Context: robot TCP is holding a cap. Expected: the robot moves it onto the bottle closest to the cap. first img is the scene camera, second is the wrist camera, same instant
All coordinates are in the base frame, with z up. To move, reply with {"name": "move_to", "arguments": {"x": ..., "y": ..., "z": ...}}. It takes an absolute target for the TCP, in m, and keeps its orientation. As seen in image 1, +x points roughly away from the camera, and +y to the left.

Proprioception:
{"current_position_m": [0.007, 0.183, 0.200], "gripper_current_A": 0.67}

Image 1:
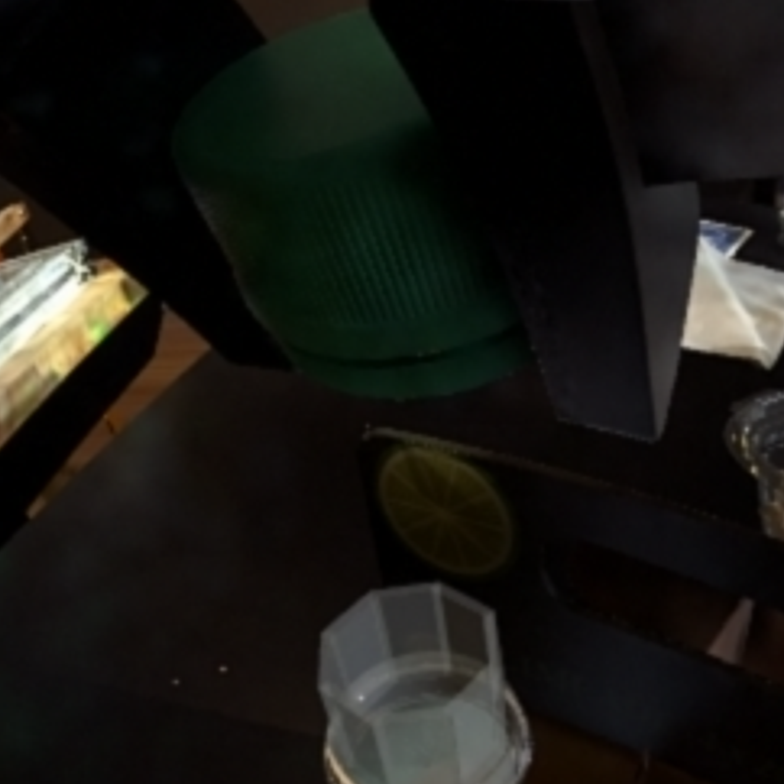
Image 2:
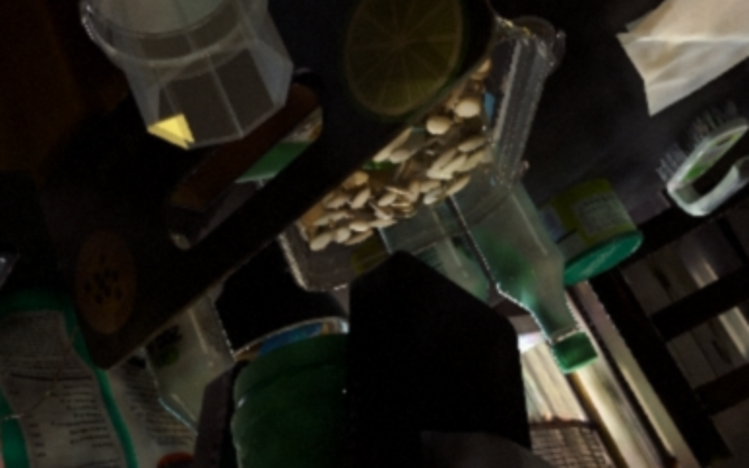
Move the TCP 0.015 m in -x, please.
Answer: {"name": "move_to", "arguments": {"x": -0.008, "y": 0.183, "z": 0.200}}
